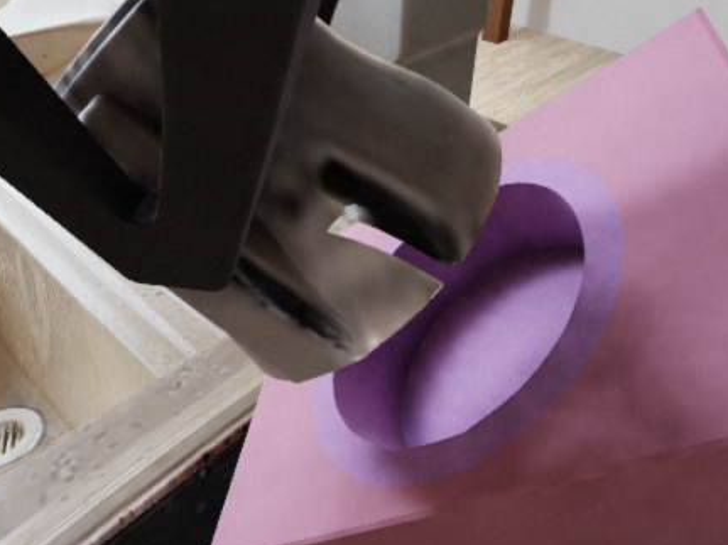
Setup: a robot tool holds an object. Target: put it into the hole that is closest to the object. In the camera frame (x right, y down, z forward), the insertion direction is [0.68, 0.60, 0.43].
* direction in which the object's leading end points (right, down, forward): [0.67, 0.60, 0.44]
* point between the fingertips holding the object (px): (243, 152)
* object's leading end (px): (367, 241)
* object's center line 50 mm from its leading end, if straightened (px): (152, 59)

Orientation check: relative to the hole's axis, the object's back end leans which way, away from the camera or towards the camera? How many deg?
towards, 0.7°
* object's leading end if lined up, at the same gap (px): (360, 234)
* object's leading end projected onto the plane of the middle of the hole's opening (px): (450, 312)
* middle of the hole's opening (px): (442, 304)

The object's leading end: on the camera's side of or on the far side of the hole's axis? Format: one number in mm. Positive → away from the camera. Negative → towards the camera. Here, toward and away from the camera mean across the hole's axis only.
-4.4
